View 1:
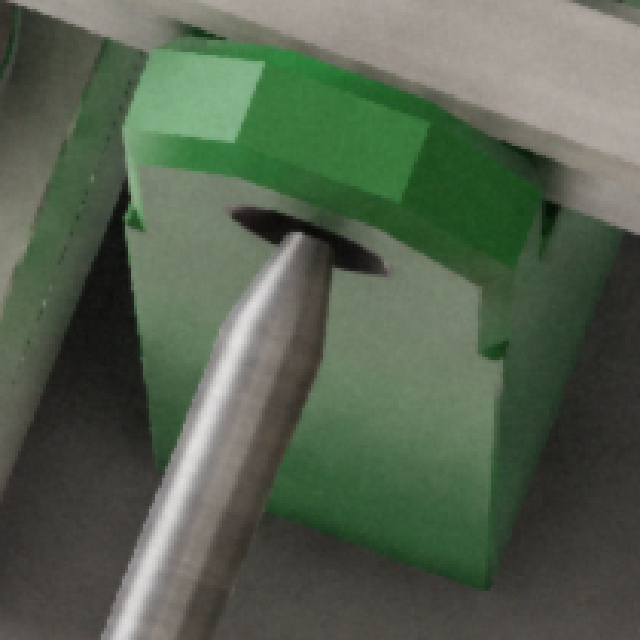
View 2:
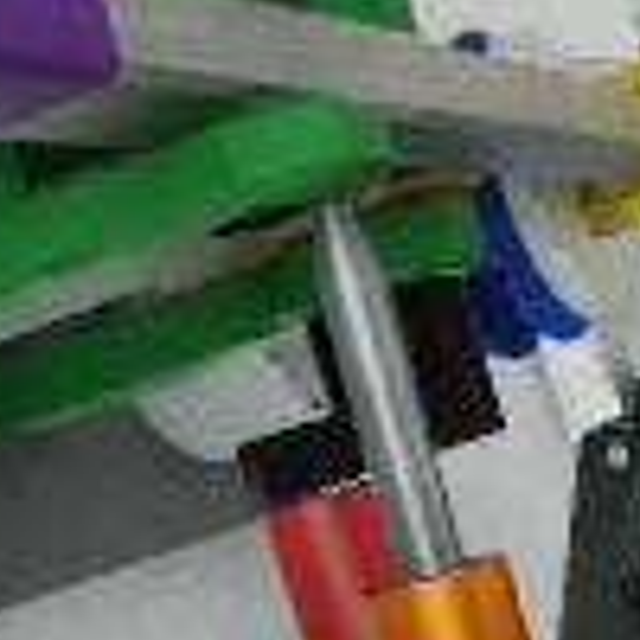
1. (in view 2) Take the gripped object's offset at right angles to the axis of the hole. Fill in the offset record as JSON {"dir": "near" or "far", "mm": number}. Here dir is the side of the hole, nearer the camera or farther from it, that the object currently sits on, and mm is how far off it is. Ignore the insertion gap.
{"dir": "near", "mm": 2}

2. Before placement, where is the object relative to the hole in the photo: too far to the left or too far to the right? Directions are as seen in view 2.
It's too far to the right.

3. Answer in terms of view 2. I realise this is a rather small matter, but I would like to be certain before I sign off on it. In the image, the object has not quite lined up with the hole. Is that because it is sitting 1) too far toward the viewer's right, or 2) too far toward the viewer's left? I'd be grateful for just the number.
1
